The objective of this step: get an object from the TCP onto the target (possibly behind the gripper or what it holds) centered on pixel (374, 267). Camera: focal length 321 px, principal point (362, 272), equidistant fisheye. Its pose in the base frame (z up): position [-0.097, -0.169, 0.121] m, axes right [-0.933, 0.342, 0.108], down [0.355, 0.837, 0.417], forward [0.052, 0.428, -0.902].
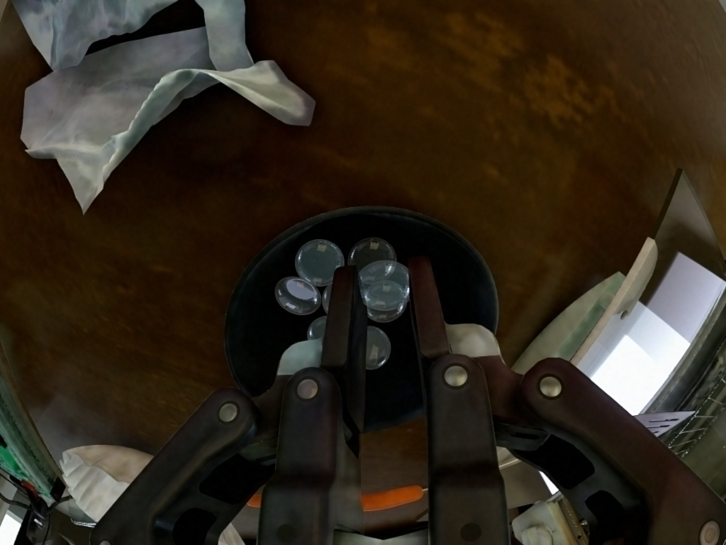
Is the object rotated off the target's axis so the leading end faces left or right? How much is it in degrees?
right, 12°
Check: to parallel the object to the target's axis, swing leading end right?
no
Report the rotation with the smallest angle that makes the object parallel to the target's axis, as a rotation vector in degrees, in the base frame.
[12, -12, 0]
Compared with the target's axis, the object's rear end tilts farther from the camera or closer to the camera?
farther
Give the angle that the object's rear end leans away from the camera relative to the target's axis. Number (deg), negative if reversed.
12
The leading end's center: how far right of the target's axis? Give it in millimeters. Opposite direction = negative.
2.0
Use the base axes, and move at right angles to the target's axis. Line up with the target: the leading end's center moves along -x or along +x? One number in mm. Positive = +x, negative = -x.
2.0
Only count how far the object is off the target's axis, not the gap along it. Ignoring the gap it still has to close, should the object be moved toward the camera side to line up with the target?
No
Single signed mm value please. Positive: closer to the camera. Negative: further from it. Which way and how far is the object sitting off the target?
2.2
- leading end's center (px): (384, 279)
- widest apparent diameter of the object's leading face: 55 px
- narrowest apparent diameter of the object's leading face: 41 px
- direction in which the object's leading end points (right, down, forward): [0.03, -0.65, 0.76]
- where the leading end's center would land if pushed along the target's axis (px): (377, 260)
